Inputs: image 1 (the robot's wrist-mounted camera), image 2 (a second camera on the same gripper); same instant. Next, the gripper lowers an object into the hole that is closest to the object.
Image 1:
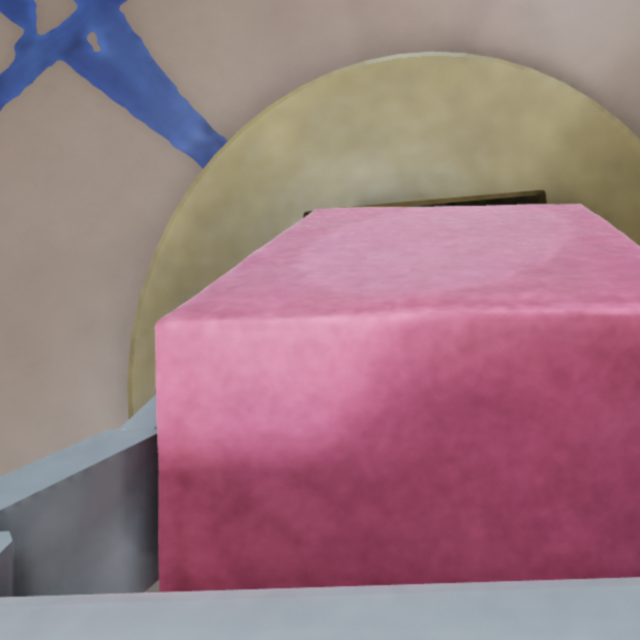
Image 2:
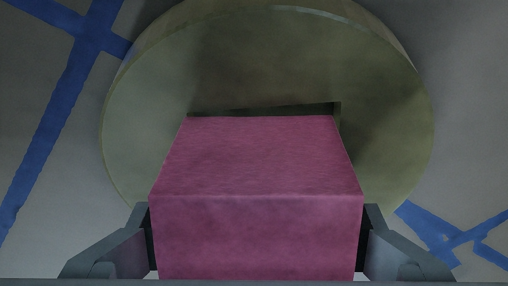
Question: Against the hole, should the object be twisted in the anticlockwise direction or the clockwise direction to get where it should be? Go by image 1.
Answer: anticlockwise
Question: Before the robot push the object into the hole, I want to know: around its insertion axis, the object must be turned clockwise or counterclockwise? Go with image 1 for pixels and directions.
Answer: Counterclockwise
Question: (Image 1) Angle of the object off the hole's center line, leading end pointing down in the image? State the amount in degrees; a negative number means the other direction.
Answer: -15
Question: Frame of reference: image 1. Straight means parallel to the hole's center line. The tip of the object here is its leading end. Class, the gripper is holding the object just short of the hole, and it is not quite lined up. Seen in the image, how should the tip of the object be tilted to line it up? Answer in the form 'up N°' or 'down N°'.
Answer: down 15°
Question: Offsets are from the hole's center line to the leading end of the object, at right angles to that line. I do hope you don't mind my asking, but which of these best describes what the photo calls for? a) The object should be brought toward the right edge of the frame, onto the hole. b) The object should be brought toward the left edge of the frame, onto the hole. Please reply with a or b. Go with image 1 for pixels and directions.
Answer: b
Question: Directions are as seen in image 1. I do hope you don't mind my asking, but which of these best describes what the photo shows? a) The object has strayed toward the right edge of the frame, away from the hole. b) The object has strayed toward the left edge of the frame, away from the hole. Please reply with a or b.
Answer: a
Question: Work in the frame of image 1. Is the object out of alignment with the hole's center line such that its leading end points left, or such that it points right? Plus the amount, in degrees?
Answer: Left, 1°
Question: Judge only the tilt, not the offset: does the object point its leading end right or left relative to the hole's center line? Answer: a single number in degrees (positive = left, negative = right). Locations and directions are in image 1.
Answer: +1
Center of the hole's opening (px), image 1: x=432, y=331
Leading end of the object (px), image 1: x=449, y=340
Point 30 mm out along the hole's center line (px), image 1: x=423, y=360
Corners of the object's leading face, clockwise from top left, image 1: x=312, y=206, x=581, y=202, x=584, y=471, x=315, y=479
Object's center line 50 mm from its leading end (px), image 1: x=446, y=535
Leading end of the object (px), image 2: x=256, y=179
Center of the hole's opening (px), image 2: x=266, y=164
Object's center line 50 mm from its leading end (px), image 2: x=257, y=262
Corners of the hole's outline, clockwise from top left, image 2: x=183, y=111, x=341, y=101, x=333, y=207, x=206, y=214
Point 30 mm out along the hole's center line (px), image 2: x=268, y=218
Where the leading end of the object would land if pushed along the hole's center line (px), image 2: x=256, y=163
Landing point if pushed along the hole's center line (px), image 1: x=450, y=332
